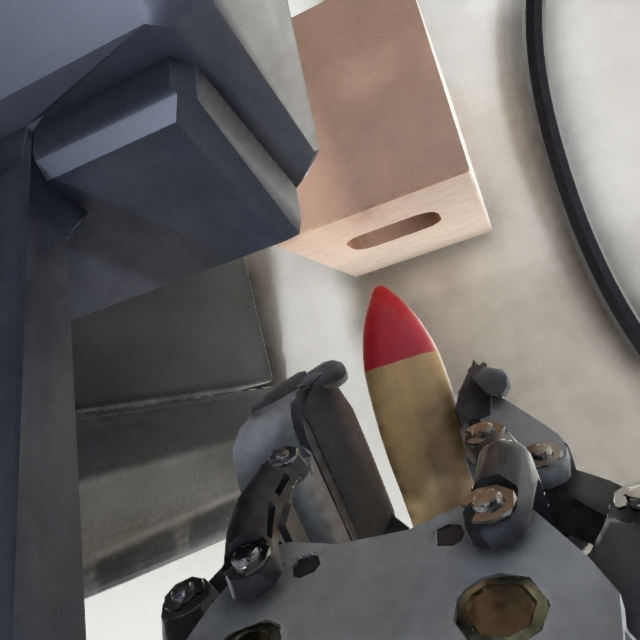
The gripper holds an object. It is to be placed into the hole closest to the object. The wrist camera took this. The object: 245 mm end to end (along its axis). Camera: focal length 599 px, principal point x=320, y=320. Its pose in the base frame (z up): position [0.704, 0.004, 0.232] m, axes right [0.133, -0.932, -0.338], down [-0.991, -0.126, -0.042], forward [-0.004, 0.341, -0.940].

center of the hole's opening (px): x=394, y=231
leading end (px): x=378, y=287
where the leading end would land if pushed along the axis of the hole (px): x=365, y=241
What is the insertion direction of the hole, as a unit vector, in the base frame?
[0.91, 0.41, 0.00]
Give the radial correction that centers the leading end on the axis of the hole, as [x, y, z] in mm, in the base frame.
[3.9, -8.7, -0.1]
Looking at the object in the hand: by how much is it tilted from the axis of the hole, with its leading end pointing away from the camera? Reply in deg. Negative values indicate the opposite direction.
5
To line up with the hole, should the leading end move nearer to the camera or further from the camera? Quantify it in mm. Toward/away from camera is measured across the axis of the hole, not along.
1.7 mm nearer
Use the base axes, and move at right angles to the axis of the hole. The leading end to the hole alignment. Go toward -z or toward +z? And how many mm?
0.1 mm -z
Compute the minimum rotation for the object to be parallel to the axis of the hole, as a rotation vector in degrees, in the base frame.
[2, -4, -2]
